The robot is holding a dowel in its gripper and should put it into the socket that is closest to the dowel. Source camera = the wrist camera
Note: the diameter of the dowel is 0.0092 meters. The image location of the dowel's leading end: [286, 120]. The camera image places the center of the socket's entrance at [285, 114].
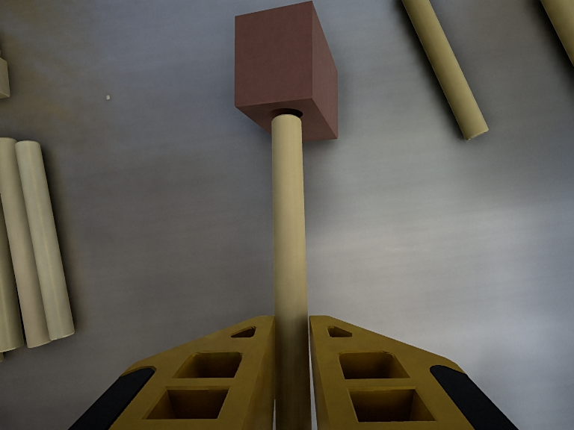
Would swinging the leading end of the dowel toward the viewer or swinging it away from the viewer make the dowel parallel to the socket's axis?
toward
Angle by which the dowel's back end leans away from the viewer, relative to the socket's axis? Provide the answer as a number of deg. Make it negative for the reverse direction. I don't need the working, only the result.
-10
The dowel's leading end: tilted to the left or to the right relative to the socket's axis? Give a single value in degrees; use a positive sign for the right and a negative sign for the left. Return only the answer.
-1
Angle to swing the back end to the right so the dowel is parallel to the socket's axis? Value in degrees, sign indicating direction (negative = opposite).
-1
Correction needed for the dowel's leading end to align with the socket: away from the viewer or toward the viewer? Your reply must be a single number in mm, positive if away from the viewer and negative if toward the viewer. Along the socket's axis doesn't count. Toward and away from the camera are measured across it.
+8.8
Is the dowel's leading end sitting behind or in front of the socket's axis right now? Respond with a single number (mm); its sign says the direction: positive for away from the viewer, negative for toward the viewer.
-8.8
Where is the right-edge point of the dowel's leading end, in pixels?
[301, 120]
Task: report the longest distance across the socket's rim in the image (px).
35
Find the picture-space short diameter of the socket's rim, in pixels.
12
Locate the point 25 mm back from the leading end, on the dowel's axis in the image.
[288, 198]
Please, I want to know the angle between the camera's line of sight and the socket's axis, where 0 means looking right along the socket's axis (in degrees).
71
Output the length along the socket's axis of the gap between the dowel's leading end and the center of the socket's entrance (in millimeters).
5.1
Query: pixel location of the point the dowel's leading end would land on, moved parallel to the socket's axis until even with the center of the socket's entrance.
[286, 104]
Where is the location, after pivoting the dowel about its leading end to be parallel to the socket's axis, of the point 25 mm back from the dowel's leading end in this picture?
[286, 201]
